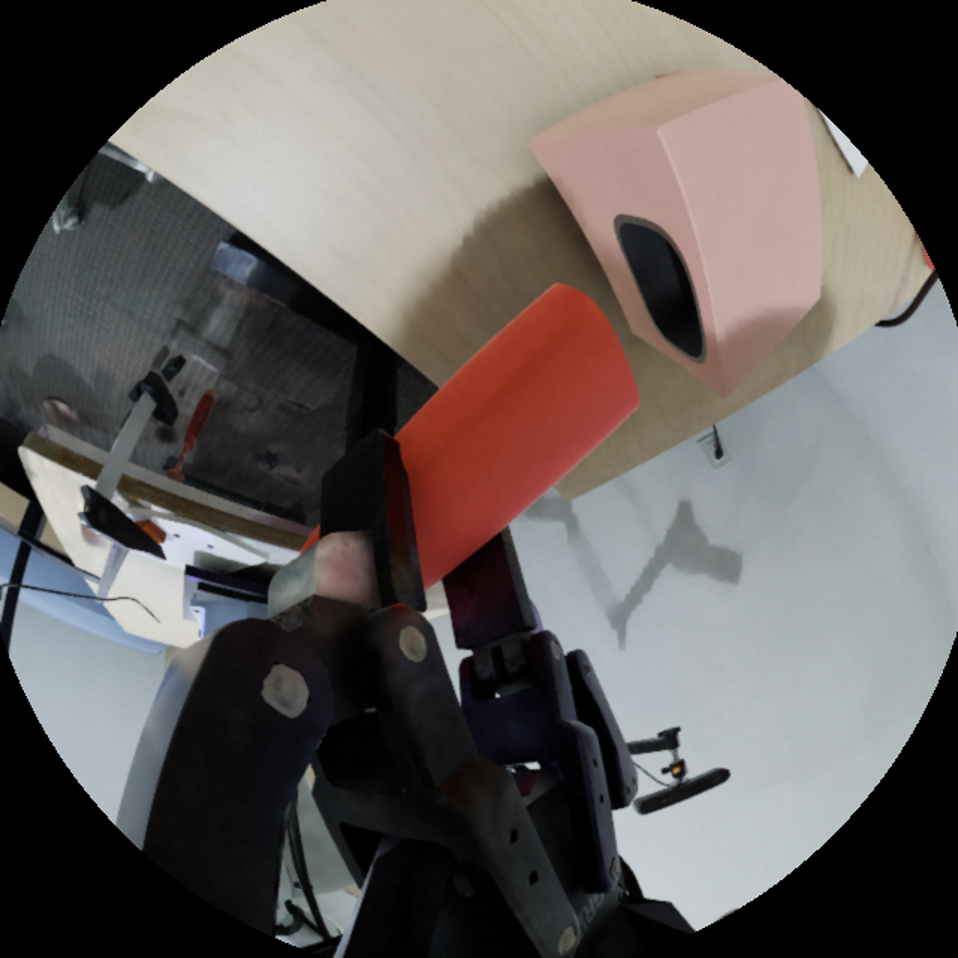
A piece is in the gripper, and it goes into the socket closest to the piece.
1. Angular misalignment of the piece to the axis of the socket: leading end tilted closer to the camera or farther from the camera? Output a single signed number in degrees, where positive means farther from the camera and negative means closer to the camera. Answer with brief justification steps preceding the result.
Leading end at [602, 349]
50 mm back along its center line: [452, 488]
If it were straight, that would be at [451, 480]
The difference has a component of 5.3 px closer to the camera
At about 1.32 px/mm, that's 5.3 / 1.32 = 4.0 mm
Its back end leans asin(4.0 / 50) = 5° that way, so its leading end points farther from the camera
Answer: 5
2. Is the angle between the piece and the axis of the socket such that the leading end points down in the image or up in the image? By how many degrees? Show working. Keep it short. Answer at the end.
Leading end at [602, 349]
50 mm back along its center line: [452, 488]
If it were straight, that would be at [451, 480]
The difference has a component of 6.5 px down in the image
At about 3.97 px/mm, that's 6.5 / 3.97 = 1.6 mm
Its back end leans asin(1.6 / 50) = 2° that way, so its leading end points up in the image
Answer: 2° up
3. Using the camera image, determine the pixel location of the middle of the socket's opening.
[665, 294]
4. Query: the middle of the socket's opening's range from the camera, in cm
9.8 cm
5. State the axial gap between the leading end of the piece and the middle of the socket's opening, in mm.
24.6
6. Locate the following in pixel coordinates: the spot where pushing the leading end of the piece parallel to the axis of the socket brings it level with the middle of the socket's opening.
[668, 293]
